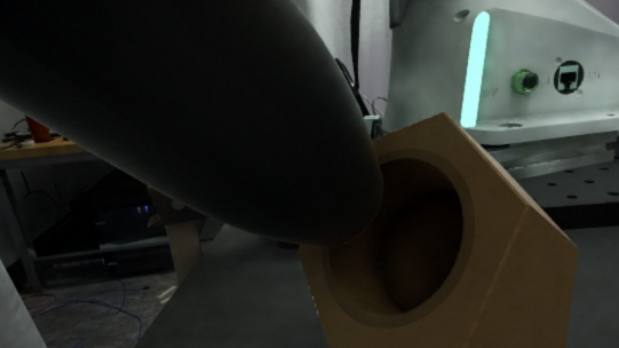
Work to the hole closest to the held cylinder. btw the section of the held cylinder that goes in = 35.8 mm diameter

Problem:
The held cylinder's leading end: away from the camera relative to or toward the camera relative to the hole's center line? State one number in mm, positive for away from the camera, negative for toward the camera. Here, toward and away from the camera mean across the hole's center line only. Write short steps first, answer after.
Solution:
Leading end at (339, 202), hole at (387, 232)
Gap along the axis ≈ 5.2 mm
Pushed straight in, it lands at (353, 209)
Its miss has a component of 40.8 px away from the camera
Scale that way ≈ 3.09 px/mm
Offset = 40.8 / 3.09 = 13.2 mm
Answer: 13.2
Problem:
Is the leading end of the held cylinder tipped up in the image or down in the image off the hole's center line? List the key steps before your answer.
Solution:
Leading end at (339, 202)
50 mm back along its center line: (174, 51)
If it were straight, that would be at (130, 105)
The difference has a component of 65.8 px up in the image
At about 6.35 px/mm, that's 65.8 / 6.35 = 10.4 mm
Its back end leans asin(10.4 / 50) = 12° that way, so its leading end points down in the image
Answer: Down
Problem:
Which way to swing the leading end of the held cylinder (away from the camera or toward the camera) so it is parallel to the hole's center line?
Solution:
Toward
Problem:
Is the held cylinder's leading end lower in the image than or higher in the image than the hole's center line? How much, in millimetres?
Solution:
Higher, 1.7 mm
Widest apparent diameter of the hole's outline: 162 px
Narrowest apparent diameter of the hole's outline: 127 px
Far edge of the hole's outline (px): (337, 209)
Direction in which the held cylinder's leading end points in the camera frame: [0.51, 0.49, 0.71]
